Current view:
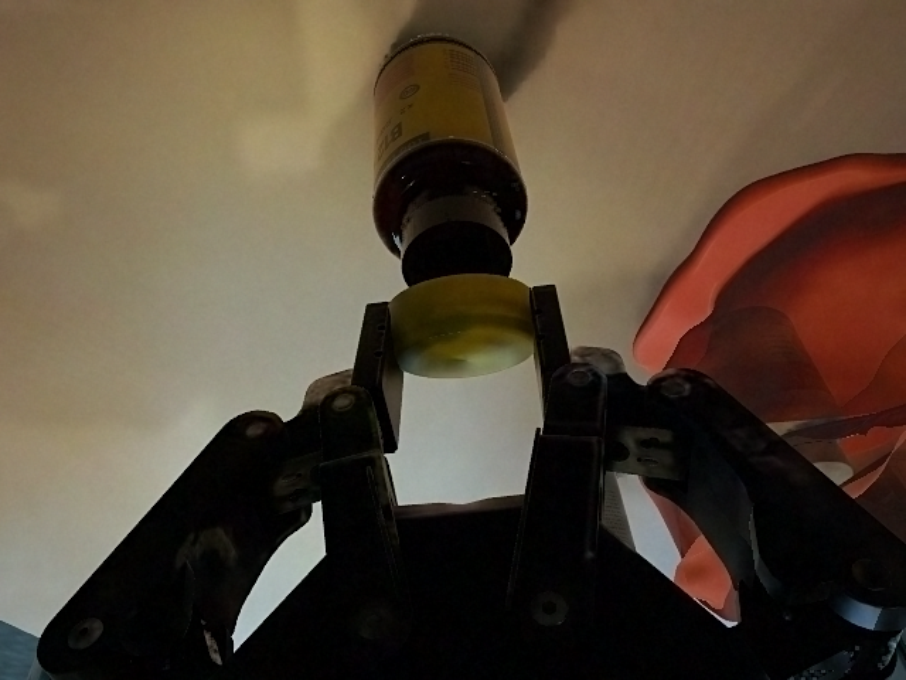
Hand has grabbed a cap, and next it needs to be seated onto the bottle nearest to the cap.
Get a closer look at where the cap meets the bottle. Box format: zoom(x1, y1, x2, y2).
zoom(300, 140, 590, 430)
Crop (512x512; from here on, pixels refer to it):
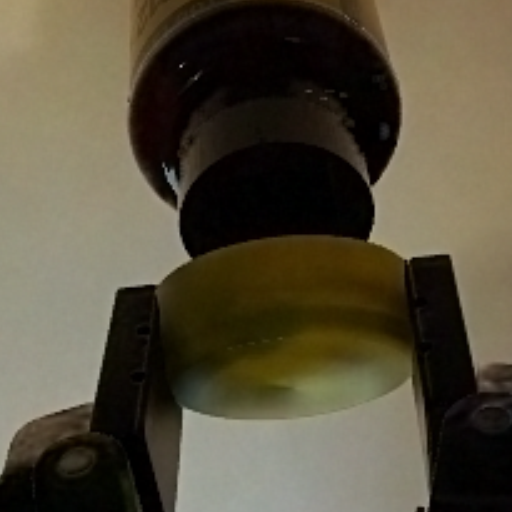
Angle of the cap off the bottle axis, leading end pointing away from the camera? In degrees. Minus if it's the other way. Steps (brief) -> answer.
Leading end at [282, 293]
10 mm back along its center line: [289, 354]
If it were straight, that would be at [287, 340]
The difference has a component of 17.6 px farther from the camera
At about 4.59 px/mm, that's 17.6 / 4.59 = 3.8 mm
Its rear end leans asin(3.8 / 10) = 22° that way, so its leading end points closer to the camera
So: -22
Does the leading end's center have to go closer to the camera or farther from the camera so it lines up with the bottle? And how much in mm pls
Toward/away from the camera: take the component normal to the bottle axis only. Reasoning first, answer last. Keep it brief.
Leading end at [282, 293], bottle at [277, 222]
Gap along the axis ≈ 19.1 mm
Pushed straight on, it lands at [274, 214]
Its miss has a component of 8.5 px closer to the camera
Scale that way ≈ 4.62 px/mm
Offset = 8.5 / 4.62 = 1.8 mm
So: Farther, 1.8 mm
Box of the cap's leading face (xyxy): [153, 235, 410, 342]
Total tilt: 23 deg
